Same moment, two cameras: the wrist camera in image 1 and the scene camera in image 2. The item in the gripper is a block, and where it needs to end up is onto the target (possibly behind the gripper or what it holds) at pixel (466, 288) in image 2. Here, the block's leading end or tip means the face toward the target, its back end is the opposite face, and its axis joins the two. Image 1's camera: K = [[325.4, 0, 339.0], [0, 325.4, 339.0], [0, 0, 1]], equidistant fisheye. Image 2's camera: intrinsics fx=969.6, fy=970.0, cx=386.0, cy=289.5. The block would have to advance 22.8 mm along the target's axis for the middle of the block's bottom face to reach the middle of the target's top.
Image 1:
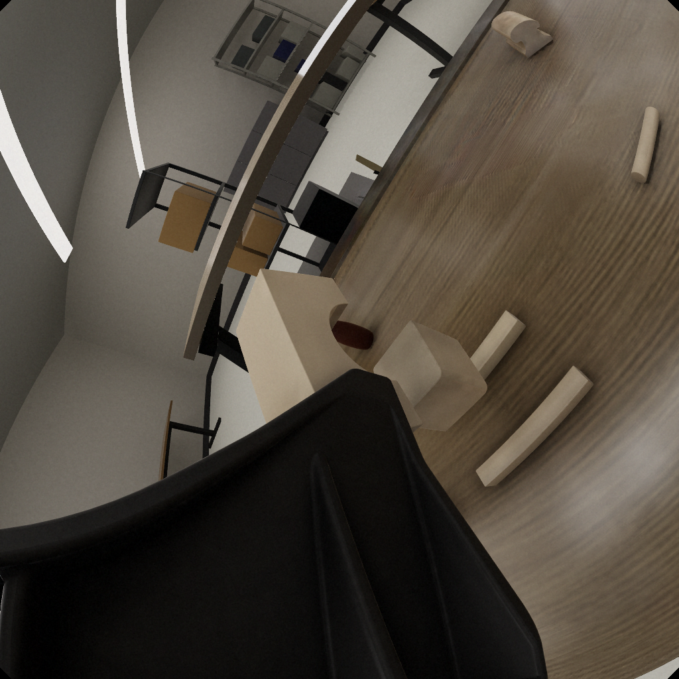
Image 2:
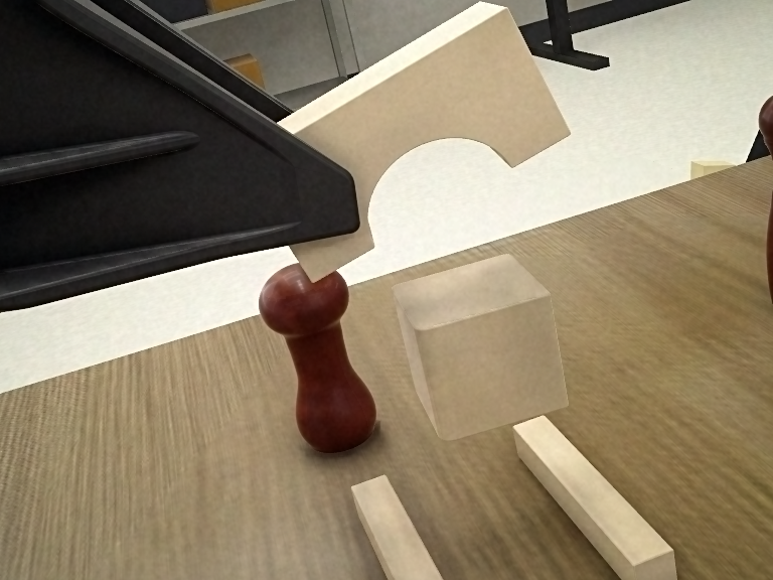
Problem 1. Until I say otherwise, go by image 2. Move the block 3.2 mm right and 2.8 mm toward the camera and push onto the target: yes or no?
No. Swing the block's back end 17 deg right and 2 deg toward the camera, pivoting on its leading end. Roll it 5 deg counterclockwise, as seen from its back end. Then make that move, and slide it straight on.
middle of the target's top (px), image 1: (403, 371)
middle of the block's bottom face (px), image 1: (350, 369)
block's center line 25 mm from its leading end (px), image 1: (284, 372)
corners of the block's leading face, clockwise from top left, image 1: (332, 277), (423, 423), (368, 468), (301, 332)
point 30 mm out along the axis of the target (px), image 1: (335, 351)
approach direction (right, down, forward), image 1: [0.84, 0.26, 0.47]
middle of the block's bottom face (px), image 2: (431, 194)
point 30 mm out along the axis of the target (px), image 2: (440, 163)
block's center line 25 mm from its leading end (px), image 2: (375, 95)
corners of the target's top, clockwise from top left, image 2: (389, 285), (510, 251), (550, 292), (415, 331)
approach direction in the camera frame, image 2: [0.22, 0.89, 0.39]
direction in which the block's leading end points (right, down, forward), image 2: [0.50, 0.81, 0.32]
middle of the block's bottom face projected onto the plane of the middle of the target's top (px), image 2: (451, 286)
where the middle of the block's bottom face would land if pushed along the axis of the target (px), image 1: (400, 382)
